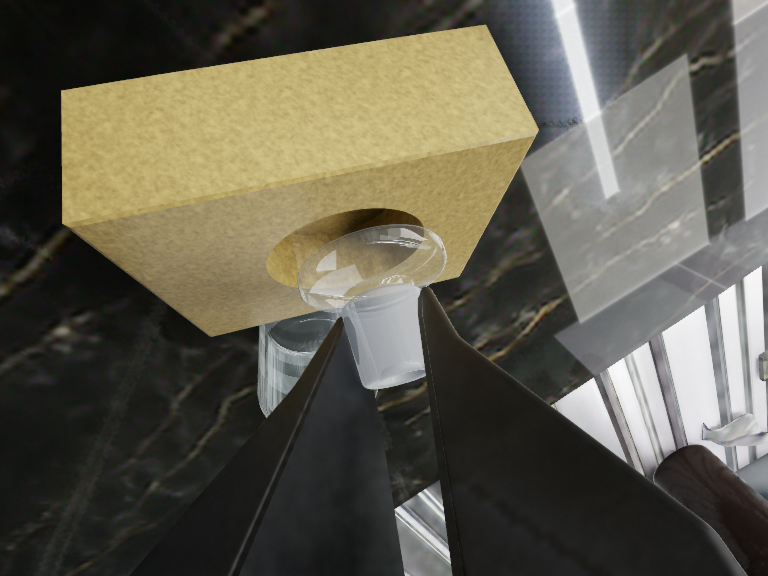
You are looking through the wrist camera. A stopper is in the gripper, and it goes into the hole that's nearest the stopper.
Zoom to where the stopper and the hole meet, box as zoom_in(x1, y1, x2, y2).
zoom_in(240, 130, 610, 500)
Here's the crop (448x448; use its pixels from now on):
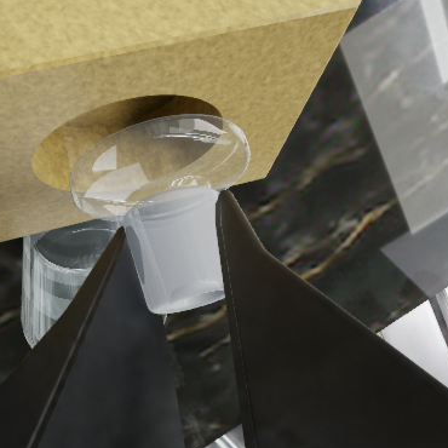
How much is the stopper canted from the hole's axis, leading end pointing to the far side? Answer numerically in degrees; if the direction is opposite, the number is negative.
1
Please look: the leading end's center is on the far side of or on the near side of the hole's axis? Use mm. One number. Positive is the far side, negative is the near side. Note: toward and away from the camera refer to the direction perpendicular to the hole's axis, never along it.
3.8
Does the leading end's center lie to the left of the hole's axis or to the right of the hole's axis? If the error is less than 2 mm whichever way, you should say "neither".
right
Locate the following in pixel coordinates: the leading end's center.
(157, 160)
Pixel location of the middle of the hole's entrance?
(130, 150)
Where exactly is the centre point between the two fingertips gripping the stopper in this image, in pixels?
(188, 231)
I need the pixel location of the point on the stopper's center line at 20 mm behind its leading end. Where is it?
(182, 248)
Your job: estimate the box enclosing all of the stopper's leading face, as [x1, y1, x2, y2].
[68, 109, 242, 199]
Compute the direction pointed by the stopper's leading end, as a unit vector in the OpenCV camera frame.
[-0.26, -0.89, 0.36]
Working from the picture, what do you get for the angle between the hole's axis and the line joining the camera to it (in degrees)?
64 degrees
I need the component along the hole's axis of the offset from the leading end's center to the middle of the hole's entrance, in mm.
2.1 mm
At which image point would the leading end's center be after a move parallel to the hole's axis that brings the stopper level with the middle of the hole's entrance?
(155, 151)
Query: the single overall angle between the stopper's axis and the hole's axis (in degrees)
1 degree
